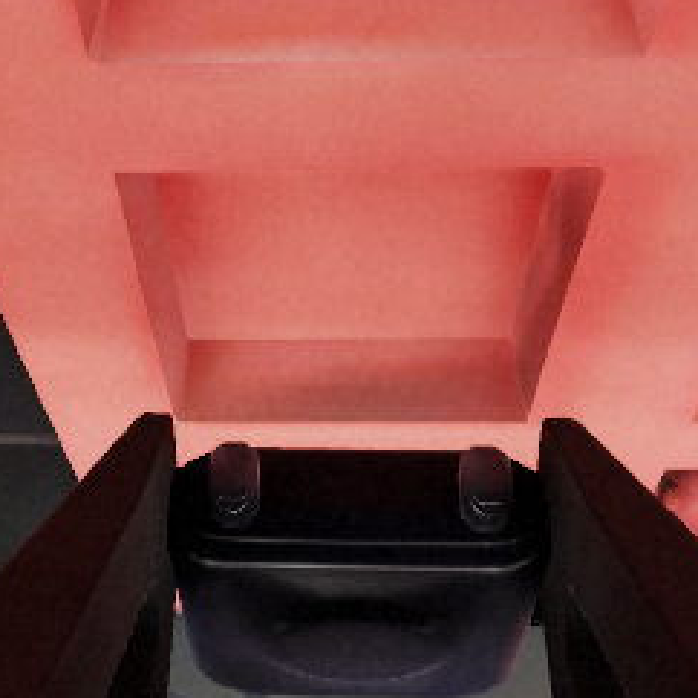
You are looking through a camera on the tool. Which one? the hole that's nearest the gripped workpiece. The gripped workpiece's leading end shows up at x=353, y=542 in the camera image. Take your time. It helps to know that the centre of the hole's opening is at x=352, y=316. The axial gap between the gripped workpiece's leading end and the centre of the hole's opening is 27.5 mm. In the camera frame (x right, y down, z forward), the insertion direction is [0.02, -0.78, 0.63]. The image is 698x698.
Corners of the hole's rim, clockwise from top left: x=108, y=167, x=608, y=164, x=527, y=423, x=174, y=422
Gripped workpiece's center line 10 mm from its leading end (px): x=355, y=646
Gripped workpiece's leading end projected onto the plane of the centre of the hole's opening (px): x=347, y=300
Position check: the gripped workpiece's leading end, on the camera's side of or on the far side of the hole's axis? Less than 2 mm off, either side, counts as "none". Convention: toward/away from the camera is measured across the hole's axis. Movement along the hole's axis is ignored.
Camera's side
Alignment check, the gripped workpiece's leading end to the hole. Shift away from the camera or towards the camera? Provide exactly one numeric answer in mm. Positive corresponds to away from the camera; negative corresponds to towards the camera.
3.8
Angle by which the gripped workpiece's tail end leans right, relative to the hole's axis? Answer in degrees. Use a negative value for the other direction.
0
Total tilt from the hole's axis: 6 degrees
